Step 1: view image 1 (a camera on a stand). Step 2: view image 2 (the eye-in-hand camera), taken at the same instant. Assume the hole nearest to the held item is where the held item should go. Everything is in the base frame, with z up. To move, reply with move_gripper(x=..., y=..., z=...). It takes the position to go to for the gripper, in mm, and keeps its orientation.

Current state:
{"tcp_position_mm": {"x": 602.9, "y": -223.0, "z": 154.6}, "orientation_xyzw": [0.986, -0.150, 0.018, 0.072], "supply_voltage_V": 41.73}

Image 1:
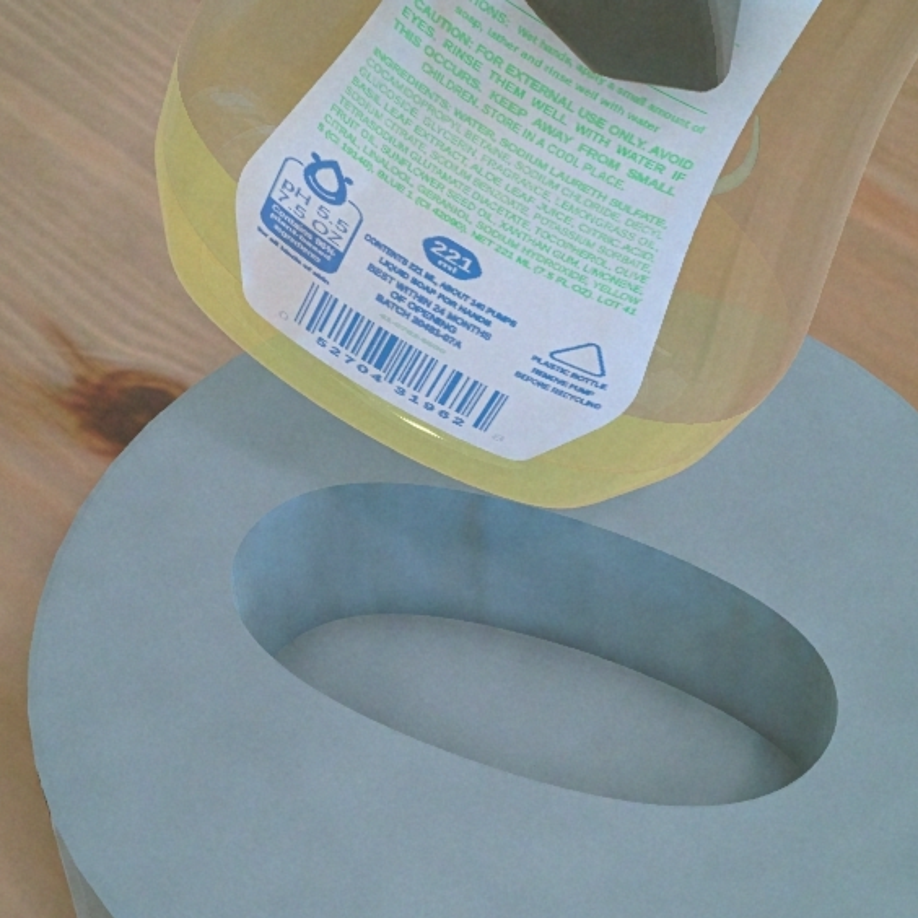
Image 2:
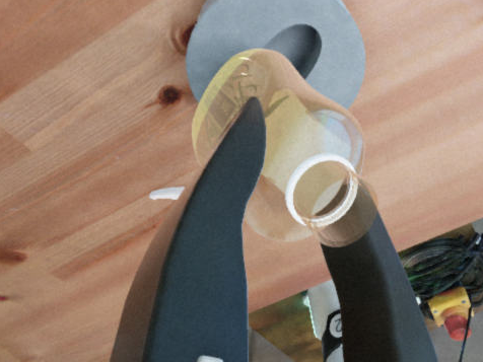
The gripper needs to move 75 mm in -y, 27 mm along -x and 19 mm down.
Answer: move_gripper(x=575.9, y=-298.0, z=135.6)
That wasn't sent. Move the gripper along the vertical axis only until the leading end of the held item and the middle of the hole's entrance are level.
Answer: move_gripper(x=602.9, y=-223.0, z=127.2)
